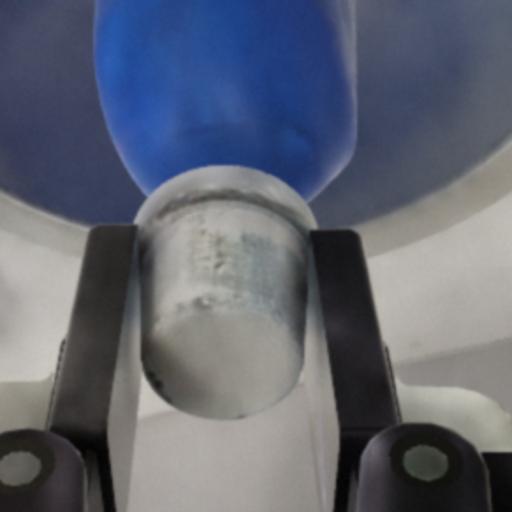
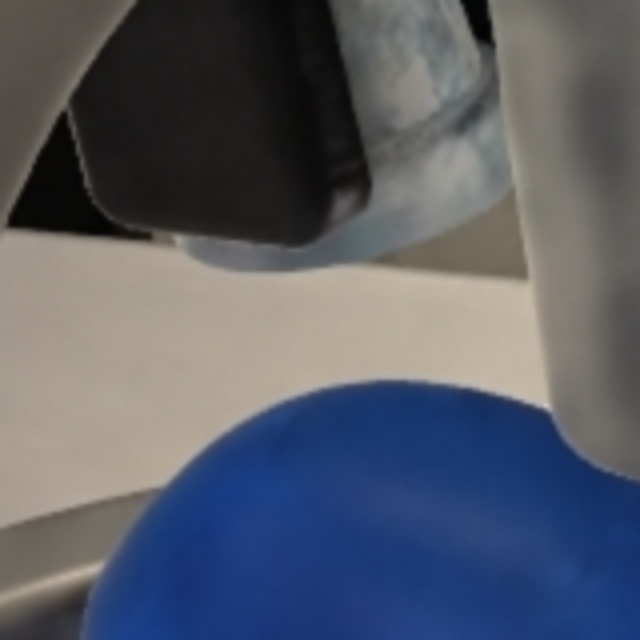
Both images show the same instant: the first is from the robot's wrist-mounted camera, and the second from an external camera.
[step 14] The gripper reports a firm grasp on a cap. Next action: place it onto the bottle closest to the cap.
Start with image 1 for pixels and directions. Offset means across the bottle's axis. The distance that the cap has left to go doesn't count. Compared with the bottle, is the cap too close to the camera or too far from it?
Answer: Too close
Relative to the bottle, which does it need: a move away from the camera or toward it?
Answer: away
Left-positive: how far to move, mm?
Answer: 1 mm
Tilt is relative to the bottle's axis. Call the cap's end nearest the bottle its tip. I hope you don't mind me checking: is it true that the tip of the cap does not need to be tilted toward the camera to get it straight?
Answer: No
